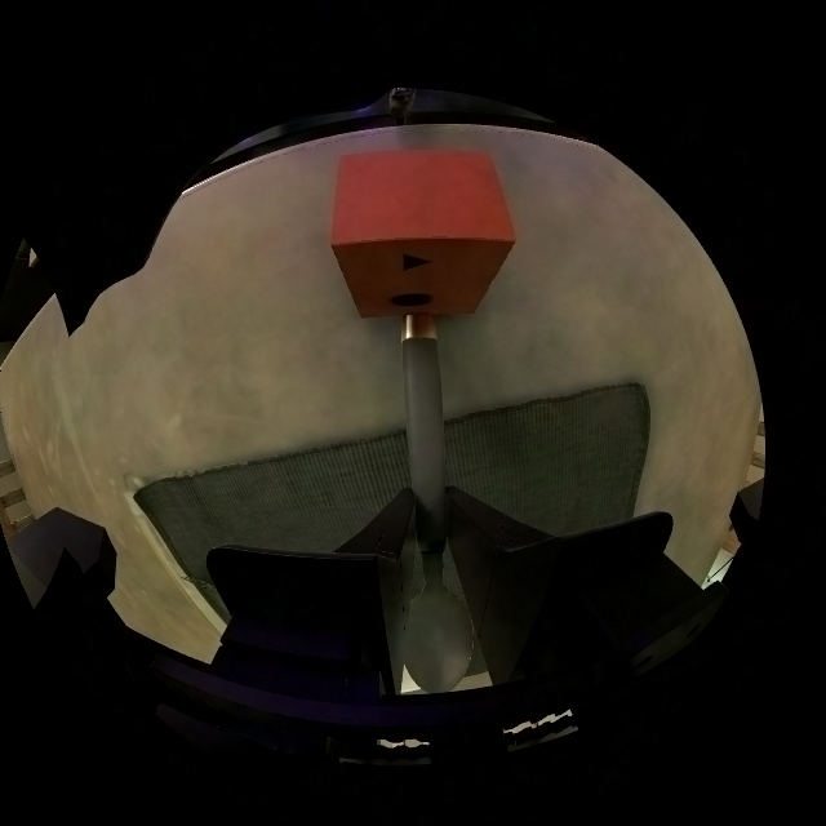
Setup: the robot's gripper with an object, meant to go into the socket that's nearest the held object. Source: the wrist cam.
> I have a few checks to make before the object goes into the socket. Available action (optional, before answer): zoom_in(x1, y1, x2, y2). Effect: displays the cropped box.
zoom_in(320, 230, 490, 400)
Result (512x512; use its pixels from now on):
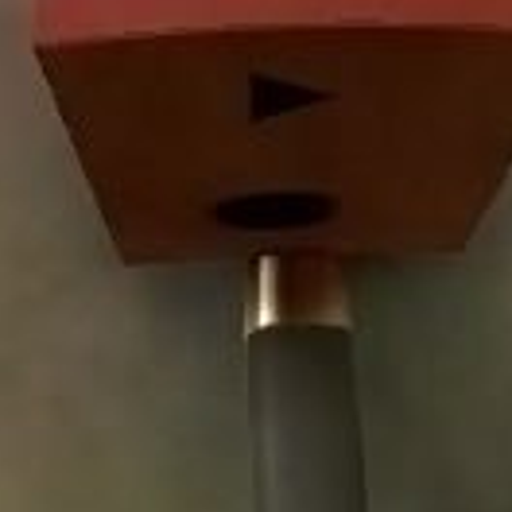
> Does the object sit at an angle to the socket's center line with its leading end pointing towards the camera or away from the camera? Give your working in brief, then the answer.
If it were straight, the object would be seen about 68° from end-on
It's seen about 60° from end-on
Its rear end leans 68 - 60 = 8° towards the camera, so its leading end points away from the camera
Final answer: away
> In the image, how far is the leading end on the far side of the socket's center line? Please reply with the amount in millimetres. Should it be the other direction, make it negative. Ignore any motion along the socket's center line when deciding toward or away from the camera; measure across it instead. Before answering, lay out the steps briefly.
Leading end at [293, 261], socket at [275, 211]
Gap along the axis ≈ 6.4 mm
Pushed straight in, it lands at [290, 221]
Its miss has a component of 11.4 px away from the camera
Scale that way ≈ 2.83 px/mm
Offset = 11.4 / 2.83 = 4.0 mm
Final answer: 4.0
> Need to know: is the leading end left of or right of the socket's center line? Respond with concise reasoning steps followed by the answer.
Leading end at [293, 261], socket at [275, 211]
Gap along the axis ≈ 6.4 mm
Pushed straight in, it lands at [290, 221]
Its miss has a component of 14.8 px right
Scale that way ≈ 7.0 px/mm
Offset = 14.8 / 7.0 = 2.1 mm
Final answer: right
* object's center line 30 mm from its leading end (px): [307, 459]
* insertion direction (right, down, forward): [-0.06, -1.00, 0.05]
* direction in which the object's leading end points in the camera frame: [-0.05, -0.98, 0.20]
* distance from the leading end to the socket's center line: 4.6 mm
